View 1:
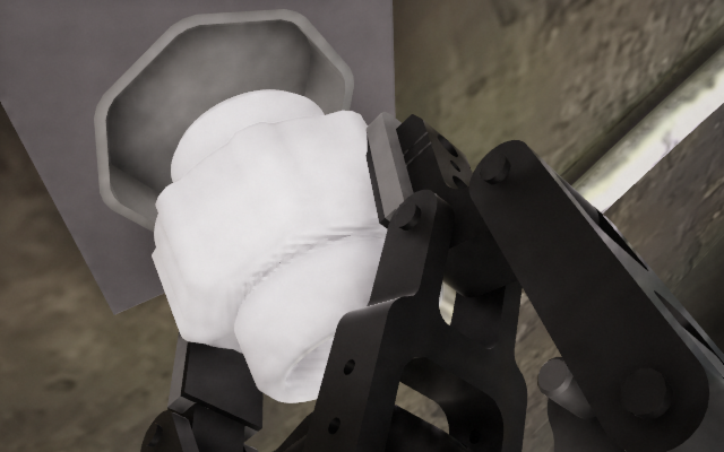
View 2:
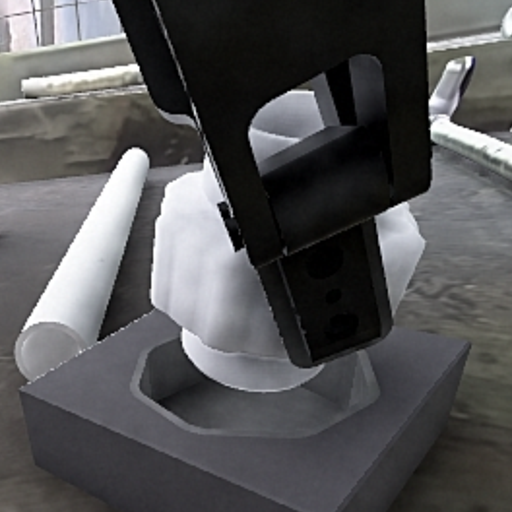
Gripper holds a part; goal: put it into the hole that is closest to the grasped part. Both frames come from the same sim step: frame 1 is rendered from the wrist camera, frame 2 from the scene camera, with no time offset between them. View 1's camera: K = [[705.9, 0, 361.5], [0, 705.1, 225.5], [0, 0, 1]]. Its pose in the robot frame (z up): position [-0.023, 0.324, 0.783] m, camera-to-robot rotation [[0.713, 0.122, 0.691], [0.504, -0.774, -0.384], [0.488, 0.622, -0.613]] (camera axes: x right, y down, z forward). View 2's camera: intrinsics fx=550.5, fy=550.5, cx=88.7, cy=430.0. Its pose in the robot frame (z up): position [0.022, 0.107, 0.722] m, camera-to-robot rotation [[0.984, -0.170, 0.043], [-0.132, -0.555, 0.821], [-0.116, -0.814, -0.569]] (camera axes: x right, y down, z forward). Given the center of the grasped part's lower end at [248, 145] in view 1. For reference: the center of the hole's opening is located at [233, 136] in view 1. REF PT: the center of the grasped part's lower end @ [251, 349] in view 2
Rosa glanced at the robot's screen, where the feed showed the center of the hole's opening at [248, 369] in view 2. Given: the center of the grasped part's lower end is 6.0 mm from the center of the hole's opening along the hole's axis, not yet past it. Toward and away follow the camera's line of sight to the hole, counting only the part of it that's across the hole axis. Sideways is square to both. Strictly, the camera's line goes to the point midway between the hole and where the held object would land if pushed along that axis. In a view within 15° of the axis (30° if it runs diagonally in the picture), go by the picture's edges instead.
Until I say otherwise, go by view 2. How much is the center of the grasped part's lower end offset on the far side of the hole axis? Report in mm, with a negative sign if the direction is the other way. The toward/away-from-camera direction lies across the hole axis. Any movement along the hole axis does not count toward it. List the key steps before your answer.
View 2: leading end at [251, 349], hole at [248, 369]
View 1: leading end at [248, 145], hole at [233, 136]
Let g be the gap along the axis, d the offset away from view 2's camera, and s the offset to the right in view 2
s ≈ 0.6 mm
In view 2 it looks 6.1 mm out along the axis: 0.87 g + 0.49 d = 6.1
In view 1 it looks 1.8 mm across the axis (right is positive): 0.98 d + 0.21 s = 1.8
Solving: g = 6.0 mm, d = 1.7 mm
Answer: 1.7

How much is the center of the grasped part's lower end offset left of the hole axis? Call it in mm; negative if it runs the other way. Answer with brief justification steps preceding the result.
Leading end at [251, 349], hole at [248, 369]
Gap along the axis ≈ 6.0 mm
Pushed straight in, it lands at [250, 366]
Its miss has a component of 1.8 px right
Scale that way ≈ 3.33 px/mm
Offset = 1.8 / 3.33 = 0.5 mm
Answer: -0.5

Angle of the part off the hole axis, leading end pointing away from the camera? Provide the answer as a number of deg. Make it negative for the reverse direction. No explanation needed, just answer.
9
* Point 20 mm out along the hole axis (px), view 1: [263, 179]
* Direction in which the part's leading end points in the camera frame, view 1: [-0.43, -0.77, 0.47]
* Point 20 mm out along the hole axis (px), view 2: [251, 309]
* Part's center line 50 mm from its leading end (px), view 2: [291, 184]
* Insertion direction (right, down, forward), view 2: [0.12, 0.81, 0.57]
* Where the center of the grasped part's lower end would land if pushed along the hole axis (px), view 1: [239, 133]
